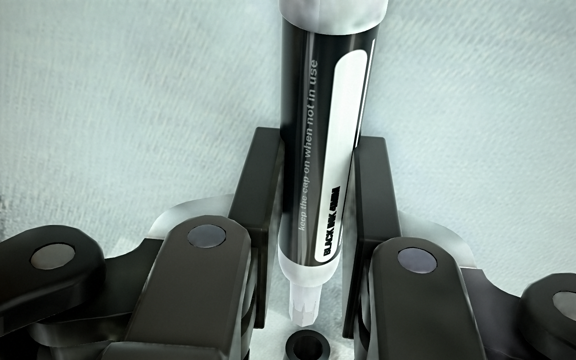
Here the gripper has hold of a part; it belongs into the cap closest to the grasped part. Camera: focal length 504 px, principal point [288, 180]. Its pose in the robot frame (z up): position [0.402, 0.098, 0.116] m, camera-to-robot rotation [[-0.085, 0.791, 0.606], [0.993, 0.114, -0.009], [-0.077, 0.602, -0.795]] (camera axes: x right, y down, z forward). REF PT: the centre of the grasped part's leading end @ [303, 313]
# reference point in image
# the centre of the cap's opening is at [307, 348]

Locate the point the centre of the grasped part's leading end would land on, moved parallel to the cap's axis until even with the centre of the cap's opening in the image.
[299, 349]

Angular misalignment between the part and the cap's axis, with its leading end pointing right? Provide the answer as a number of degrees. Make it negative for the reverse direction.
0

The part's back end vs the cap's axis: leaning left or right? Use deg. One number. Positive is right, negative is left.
0

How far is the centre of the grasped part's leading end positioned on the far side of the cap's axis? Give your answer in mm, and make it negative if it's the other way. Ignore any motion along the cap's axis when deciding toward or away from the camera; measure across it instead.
-1.1

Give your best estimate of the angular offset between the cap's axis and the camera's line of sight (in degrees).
35

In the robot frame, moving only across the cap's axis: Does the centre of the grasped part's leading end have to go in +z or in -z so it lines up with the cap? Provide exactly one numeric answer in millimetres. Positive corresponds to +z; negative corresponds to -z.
-0.9

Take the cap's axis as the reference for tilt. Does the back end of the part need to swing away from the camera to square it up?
Yes

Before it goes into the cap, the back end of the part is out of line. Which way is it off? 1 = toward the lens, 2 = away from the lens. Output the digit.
1

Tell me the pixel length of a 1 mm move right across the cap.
3.0

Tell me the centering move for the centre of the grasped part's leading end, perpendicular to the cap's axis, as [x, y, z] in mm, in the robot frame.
[-0.1, 2.8, -0.9]

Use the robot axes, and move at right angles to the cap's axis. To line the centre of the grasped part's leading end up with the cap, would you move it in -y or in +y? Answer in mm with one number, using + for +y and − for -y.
2.8

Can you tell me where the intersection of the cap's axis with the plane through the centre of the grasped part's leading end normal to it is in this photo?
[312, 312]

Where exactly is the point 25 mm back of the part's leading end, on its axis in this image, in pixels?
[307, 268]

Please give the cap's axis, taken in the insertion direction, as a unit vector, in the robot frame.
[1.00, 0.04, 0.00]

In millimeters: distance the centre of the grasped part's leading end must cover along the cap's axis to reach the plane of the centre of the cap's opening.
19.2 mm

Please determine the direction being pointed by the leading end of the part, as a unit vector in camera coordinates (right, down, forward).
[-0.02, 0.69, 0.72]
